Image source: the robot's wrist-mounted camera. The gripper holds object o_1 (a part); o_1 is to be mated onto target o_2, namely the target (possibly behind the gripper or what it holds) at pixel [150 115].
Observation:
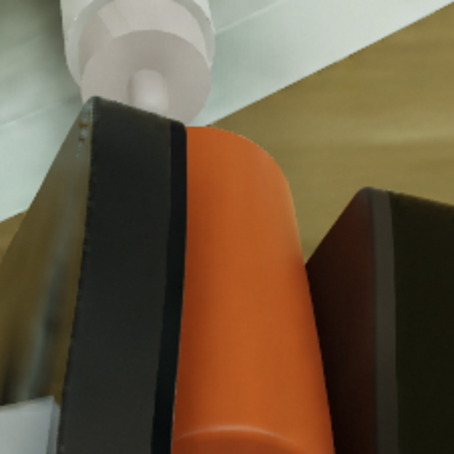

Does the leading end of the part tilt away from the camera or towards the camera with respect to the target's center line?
Towards
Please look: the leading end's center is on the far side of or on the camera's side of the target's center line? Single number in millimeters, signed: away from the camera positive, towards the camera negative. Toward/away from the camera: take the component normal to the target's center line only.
-3.0
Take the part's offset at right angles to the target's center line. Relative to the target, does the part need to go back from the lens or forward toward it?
Back from the lens, 3.0 mm.
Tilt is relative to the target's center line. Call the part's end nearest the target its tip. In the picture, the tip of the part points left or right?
right
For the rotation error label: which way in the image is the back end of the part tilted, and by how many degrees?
Left, 2°
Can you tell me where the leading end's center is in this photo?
(189, 211)
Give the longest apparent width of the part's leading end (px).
206 px
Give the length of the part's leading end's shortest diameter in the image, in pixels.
168 px
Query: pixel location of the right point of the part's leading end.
(291, 195)
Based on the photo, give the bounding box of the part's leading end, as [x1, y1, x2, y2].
[87, 124, 291, 294]
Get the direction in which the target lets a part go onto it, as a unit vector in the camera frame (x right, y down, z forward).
[-0.10, -0.36, 0.93]
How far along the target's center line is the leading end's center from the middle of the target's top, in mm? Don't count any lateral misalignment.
23.6 mm
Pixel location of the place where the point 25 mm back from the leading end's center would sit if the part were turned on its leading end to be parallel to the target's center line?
(224, 400)
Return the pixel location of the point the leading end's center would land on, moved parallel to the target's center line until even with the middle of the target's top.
(165, 81)
